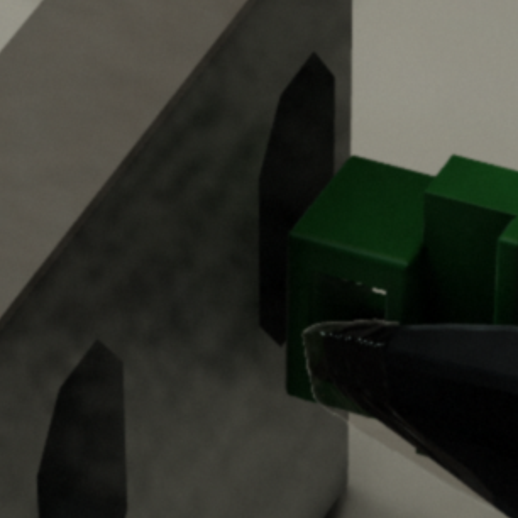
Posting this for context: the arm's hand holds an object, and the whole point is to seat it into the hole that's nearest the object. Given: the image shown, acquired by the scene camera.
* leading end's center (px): [315, 274]
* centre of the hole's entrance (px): [297, 201]
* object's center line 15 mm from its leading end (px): [416, 301]
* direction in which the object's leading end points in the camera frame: [-0.91, -0.24, 0.33]
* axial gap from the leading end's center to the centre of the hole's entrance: 4.3 mm
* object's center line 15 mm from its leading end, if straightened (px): [414, 306]
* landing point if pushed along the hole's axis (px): [287, 265]
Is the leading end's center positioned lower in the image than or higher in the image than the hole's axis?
lower
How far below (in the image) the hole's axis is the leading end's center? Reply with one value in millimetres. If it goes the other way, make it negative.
+8.7
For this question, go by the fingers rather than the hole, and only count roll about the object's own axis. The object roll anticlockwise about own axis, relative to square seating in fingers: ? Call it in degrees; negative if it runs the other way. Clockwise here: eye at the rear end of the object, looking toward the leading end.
-7
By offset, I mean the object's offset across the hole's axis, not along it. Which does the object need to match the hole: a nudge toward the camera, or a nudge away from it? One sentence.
It needs a nudge toward the camera.
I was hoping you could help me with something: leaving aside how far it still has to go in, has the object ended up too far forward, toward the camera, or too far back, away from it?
back
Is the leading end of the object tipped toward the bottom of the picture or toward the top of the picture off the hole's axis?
down
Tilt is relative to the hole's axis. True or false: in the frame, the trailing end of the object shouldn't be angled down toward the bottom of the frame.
False
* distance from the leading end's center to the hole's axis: 9.6 mm
